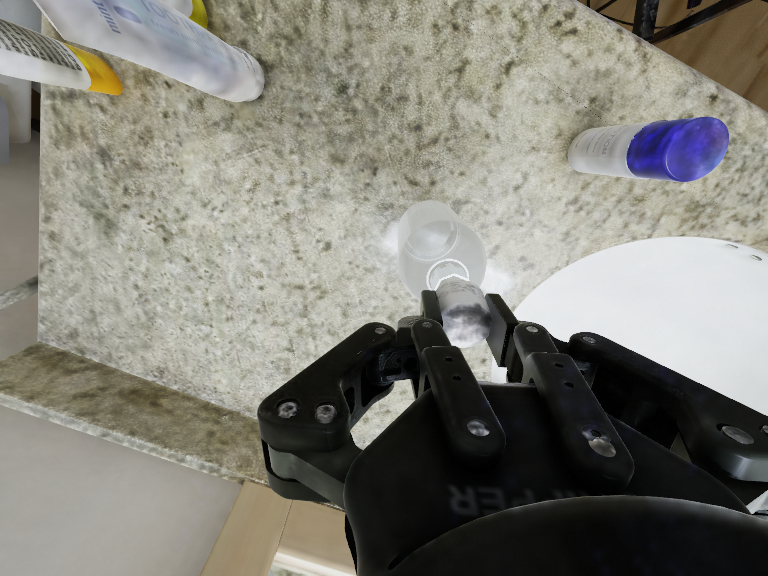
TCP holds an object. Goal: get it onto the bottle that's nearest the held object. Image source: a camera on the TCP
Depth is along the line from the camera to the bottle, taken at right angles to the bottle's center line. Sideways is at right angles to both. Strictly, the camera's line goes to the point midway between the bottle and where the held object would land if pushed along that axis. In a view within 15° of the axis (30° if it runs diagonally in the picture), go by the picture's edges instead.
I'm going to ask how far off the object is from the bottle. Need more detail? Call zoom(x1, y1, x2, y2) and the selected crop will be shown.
zoom(390, 250, 490, 350)
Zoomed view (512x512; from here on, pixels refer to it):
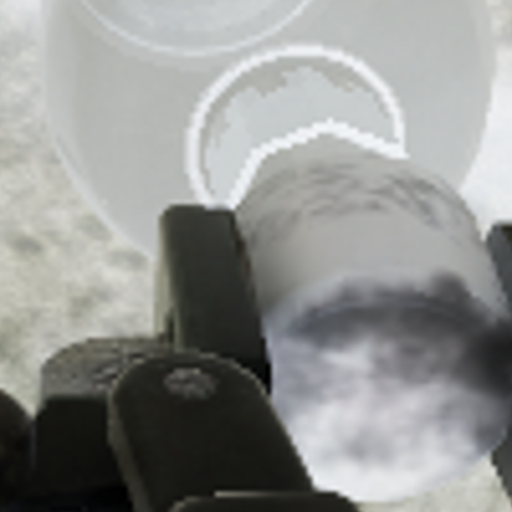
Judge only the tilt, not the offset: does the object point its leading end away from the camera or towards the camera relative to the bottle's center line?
Towards
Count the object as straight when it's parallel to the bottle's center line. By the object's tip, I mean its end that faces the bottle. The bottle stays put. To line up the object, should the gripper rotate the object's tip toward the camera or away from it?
Rotate the tip 8.7° away from the camera.
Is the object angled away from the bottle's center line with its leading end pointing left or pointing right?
Right
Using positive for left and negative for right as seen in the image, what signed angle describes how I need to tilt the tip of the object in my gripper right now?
5.1°
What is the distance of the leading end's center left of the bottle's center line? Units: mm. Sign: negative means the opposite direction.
-0.2
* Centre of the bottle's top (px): (322, 216)
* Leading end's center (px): (345, 269)
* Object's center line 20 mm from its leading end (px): (373, 388)
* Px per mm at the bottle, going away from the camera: 8.0
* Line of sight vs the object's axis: 35.7 degrees
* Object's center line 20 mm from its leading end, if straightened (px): (381, 357)
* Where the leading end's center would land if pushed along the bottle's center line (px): (324, 217)
